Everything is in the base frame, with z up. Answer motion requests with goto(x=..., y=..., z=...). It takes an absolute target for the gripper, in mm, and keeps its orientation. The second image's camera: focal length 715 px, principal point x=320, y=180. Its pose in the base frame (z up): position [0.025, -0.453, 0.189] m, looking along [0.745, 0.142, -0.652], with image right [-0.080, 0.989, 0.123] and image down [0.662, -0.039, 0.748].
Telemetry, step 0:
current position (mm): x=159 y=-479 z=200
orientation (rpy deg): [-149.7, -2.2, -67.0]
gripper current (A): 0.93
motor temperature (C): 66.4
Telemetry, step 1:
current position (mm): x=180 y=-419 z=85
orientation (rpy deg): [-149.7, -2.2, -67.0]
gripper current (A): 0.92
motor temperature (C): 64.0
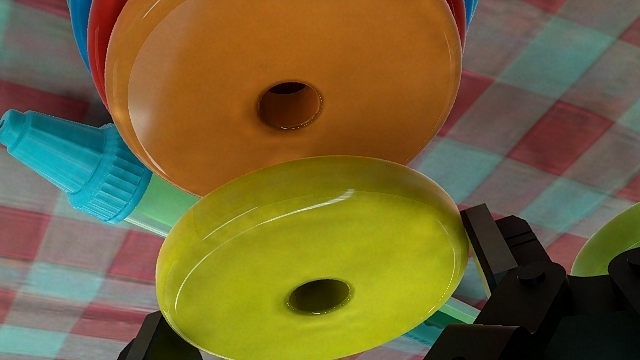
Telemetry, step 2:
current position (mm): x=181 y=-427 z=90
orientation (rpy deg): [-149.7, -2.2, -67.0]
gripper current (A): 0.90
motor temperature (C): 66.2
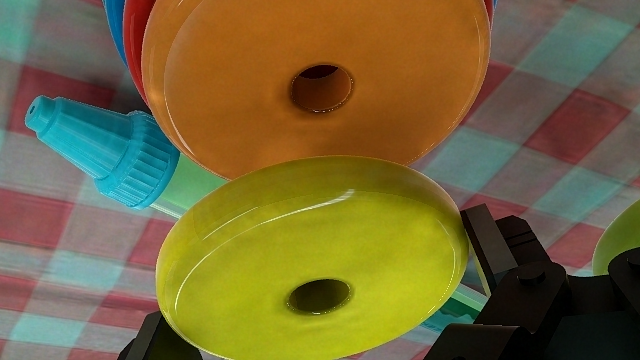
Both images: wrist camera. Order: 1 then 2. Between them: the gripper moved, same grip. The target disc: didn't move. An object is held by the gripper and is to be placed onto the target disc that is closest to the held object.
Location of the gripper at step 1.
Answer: x=180 y=-419 z=85
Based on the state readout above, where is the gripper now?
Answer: x=181 y=-427 z=90
